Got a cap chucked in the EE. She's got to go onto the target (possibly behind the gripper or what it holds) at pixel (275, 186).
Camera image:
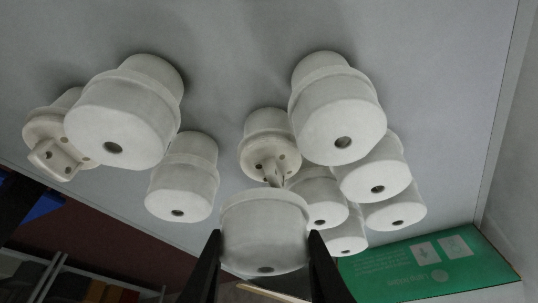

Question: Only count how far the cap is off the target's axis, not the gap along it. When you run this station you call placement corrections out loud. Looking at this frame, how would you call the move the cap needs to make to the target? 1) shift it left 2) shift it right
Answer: 2
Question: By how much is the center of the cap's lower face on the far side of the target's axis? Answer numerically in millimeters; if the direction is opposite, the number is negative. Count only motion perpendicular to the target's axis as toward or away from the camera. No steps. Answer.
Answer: -1
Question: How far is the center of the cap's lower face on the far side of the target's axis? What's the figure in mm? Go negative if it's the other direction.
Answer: -1
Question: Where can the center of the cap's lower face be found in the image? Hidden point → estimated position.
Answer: (264, 212)
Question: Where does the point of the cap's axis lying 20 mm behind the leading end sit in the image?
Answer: (265, 247)
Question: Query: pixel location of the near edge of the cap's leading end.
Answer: (262, 186)
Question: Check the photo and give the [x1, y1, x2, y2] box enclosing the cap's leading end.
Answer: [220, 186, 308, 231]
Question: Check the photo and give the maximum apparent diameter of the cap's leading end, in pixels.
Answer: 88
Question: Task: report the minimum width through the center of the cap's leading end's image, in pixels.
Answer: 45
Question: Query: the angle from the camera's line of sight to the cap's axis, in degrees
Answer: 60.7
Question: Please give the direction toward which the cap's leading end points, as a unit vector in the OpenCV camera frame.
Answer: [-0.03, -0.72, 0.69]
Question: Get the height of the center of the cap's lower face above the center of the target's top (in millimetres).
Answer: 18
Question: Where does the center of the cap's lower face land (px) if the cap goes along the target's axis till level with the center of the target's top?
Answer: (263, 186)
